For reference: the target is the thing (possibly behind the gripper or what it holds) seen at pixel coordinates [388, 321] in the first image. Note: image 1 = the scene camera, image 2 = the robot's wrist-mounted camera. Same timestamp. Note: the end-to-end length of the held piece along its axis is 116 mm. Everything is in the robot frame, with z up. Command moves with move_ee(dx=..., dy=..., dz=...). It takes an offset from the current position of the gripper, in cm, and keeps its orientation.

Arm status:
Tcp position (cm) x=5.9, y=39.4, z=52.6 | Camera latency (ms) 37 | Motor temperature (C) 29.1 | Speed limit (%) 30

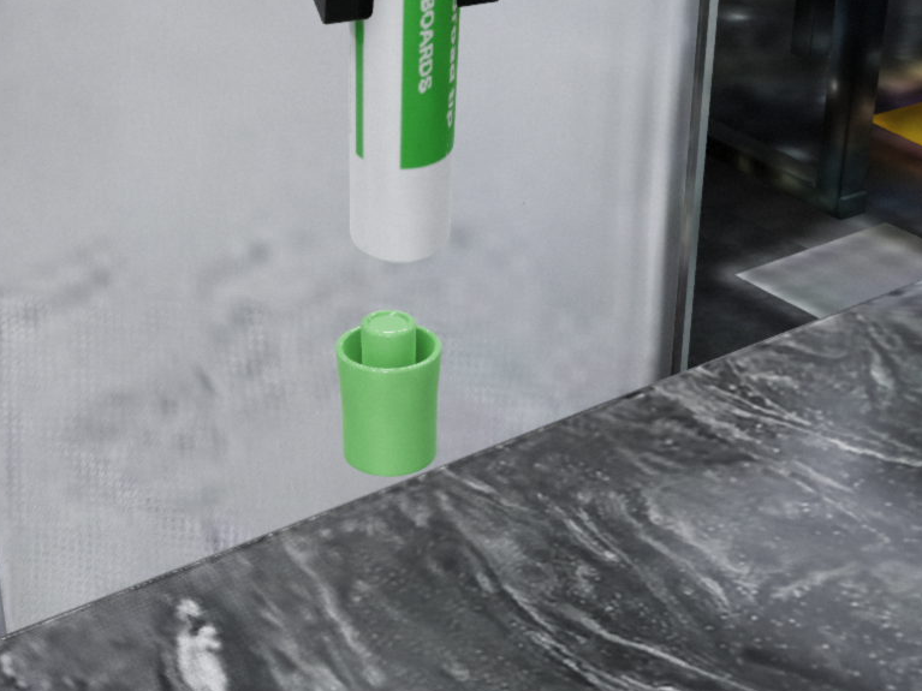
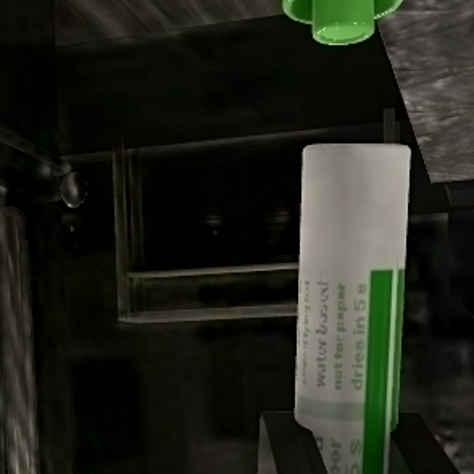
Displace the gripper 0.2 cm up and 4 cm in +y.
move_ee(dx=0.0, dy=4.0, dz=0.2)

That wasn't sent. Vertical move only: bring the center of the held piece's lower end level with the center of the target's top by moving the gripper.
move_ee(dx=0.0, dy=0.0, dz=-1.7)
